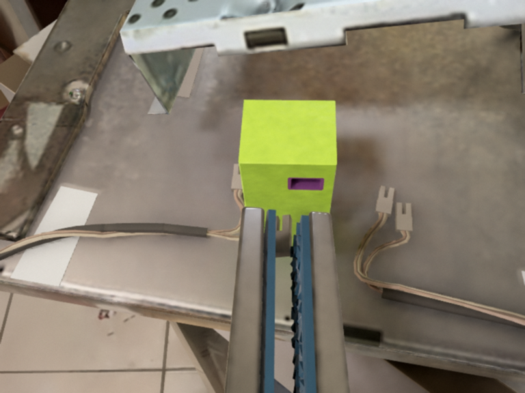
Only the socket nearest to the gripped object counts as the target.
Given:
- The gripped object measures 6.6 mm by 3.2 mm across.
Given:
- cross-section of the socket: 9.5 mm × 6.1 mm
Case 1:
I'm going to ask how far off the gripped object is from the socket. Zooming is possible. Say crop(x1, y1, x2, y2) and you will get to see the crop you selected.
crop(230, 150, 340, 260)
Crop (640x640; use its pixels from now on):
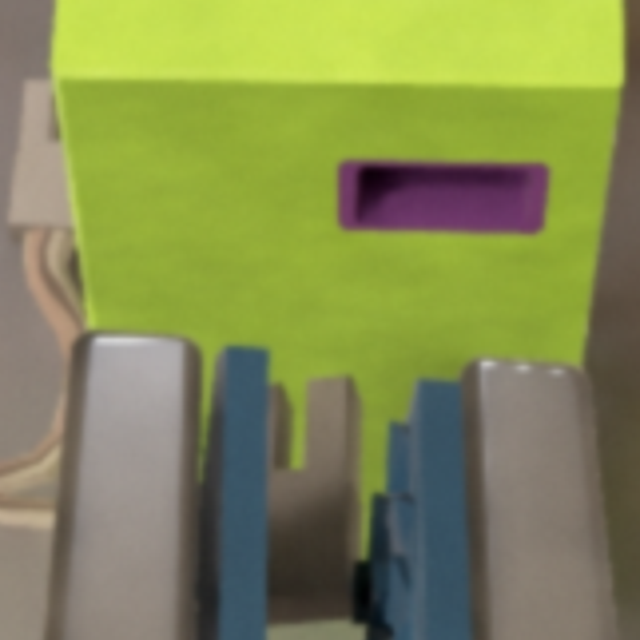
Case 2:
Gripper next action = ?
Swing the gripped object's tail end 5° away from the camera, pivoting on its leading end. Twist it 14° clockwise, as seen from its tail end. Shift the gripped object 7 mm right. Then slide it straight in.
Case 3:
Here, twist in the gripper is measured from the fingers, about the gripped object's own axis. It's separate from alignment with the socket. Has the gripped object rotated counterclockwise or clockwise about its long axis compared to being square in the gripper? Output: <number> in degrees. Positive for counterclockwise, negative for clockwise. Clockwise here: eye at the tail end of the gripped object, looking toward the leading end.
21
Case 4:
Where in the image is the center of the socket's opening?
(442, 197)
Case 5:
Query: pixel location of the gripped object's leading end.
(300, 394)
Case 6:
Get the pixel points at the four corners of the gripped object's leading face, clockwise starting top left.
(236, 384), (349, 371), (363, 404), (252, 416)
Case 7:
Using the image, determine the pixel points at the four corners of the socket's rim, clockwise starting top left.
(356, 166), (532, 169), (526, 228), (355, 224)
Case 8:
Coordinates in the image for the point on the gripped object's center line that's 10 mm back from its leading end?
(293, 557)
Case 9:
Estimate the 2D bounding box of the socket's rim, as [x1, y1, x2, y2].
[355, 166, 532, 228]
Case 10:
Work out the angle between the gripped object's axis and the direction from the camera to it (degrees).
57
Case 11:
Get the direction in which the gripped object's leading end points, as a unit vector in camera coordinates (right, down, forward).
[0.06, -0.82, 0.58]
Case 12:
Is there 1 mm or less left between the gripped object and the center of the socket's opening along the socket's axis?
No
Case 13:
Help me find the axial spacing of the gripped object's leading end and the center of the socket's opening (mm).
12
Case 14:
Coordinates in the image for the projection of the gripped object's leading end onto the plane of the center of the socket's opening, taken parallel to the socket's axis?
(307, 195)
